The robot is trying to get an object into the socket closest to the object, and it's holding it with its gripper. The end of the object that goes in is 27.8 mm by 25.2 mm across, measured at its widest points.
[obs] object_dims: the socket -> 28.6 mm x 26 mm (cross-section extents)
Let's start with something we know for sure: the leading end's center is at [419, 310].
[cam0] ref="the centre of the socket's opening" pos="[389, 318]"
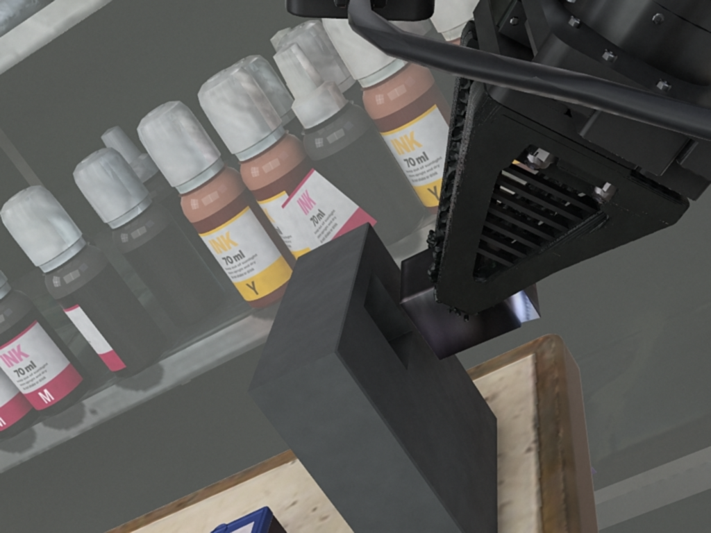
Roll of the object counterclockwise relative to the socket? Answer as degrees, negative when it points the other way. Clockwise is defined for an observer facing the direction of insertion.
7.7
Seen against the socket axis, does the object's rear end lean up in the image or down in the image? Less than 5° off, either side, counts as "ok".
ok
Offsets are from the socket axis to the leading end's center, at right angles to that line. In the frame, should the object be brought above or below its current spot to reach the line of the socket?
Above
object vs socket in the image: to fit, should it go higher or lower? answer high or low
high
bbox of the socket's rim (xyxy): [363, 268, 412, 370]
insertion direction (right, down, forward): [-0.84, 0.41, 0.34]
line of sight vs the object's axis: 72.3°
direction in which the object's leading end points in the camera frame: [-0.85, 0.39, 0.34]
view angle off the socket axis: 70.5°
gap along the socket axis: 1.10 cm
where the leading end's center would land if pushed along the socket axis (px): [392, 323]
